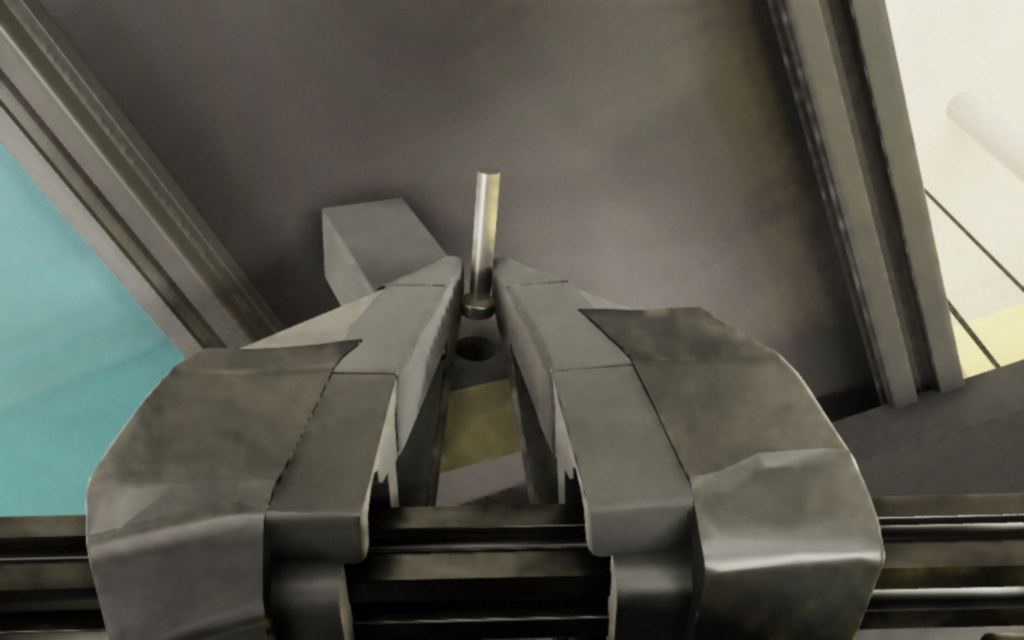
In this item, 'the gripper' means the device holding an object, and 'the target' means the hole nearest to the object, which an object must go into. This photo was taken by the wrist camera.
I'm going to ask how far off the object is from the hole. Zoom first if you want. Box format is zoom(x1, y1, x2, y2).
zoom(320, 140, 580, 400)
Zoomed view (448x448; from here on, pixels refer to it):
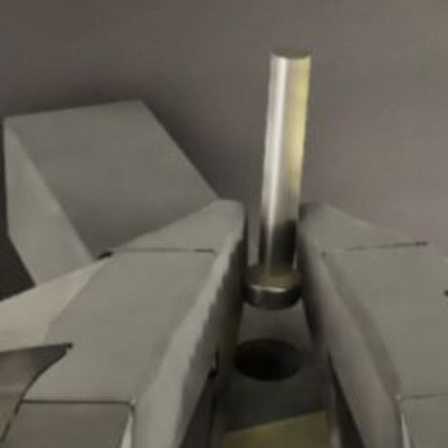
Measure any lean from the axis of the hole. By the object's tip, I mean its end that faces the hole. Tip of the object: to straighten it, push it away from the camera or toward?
Away
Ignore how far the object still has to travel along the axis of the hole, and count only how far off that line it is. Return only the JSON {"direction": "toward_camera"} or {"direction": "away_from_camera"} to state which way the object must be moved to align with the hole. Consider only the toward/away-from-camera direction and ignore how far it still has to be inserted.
{"direction": "away_from_camera"}
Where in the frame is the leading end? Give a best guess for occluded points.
(270, 297)
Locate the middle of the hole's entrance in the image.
(267, 359)
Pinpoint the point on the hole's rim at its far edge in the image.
(268, 338)
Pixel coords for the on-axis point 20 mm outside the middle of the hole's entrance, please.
(277, 212)
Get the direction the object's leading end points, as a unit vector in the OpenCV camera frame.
[-0.08, 0.87, 0.48]
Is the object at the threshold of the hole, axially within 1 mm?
no
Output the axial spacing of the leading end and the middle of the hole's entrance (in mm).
10.5
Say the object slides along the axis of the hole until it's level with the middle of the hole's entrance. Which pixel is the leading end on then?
(265, 372)
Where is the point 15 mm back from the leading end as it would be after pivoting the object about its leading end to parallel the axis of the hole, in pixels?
(278, 180)
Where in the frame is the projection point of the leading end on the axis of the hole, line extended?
(272, 284)
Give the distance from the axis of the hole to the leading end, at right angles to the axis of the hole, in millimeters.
2.7
